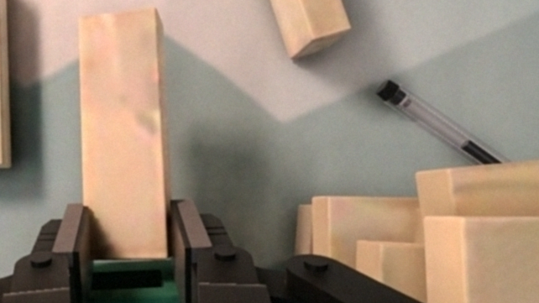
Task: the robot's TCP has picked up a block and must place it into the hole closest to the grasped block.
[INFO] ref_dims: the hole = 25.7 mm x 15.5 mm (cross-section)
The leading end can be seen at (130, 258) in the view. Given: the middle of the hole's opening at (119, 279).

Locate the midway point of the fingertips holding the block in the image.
(131, 239)
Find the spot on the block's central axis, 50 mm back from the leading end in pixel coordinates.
(124, 96)
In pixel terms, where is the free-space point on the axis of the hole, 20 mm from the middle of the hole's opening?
(116, 214)
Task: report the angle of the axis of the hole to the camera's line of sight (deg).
70°
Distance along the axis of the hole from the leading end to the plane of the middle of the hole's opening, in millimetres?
6.3 mm
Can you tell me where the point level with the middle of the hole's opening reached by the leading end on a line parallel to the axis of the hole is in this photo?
(131, 278)
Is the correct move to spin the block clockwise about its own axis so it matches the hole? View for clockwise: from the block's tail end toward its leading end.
no
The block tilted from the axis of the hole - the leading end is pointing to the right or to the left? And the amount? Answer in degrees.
0°
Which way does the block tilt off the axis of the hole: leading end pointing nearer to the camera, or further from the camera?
nearer
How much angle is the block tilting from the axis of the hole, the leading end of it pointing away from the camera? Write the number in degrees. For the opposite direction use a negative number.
-14
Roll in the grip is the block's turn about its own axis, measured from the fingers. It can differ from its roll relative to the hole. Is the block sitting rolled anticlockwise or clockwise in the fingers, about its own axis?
clockwise
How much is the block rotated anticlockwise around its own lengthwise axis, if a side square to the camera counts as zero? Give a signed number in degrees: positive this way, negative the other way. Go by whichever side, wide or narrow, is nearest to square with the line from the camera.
-12
